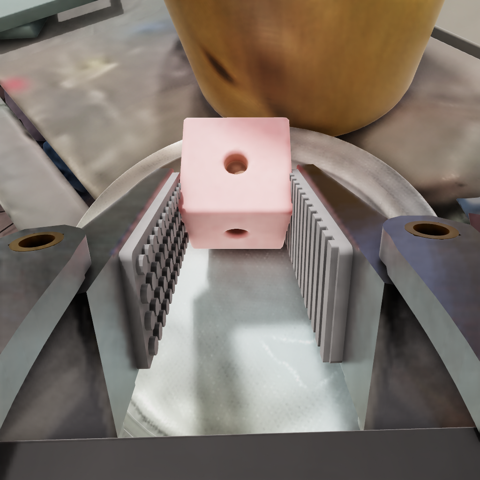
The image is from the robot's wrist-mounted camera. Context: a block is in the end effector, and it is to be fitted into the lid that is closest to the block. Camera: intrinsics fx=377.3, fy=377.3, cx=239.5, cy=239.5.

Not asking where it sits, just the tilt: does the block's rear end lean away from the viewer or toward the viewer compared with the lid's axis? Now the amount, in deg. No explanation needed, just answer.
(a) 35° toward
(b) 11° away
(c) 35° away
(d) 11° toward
d
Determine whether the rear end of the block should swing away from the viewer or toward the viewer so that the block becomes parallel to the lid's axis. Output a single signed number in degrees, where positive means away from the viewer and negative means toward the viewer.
11
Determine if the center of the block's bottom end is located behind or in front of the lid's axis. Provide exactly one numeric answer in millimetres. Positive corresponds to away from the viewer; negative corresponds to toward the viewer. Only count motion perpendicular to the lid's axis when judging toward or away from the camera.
20.6
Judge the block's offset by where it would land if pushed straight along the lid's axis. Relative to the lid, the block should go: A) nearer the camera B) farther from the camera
A
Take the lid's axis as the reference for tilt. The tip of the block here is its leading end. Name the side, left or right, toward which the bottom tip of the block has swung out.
left
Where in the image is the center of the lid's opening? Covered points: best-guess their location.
(246, 269)
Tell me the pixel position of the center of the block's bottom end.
(237, 208)
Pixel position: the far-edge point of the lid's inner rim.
(223, 143)
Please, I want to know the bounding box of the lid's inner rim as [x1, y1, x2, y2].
[75, 141, 433, 475]
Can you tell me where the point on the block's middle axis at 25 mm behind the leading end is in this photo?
(236, 170)
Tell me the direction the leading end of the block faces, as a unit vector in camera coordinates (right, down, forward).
[0.01, 0.34, 0.94]
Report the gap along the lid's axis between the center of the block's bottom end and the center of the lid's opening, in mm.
5.4 mm
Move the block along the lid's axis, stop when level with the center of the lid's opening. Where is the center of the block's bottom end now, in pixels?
(239, 217)
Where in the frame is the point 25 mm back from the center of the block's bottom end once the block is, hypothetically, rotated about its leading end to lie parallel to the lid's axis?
(228, 157)
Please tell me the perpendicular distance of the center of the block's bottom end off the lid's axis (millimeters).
20.6 mm
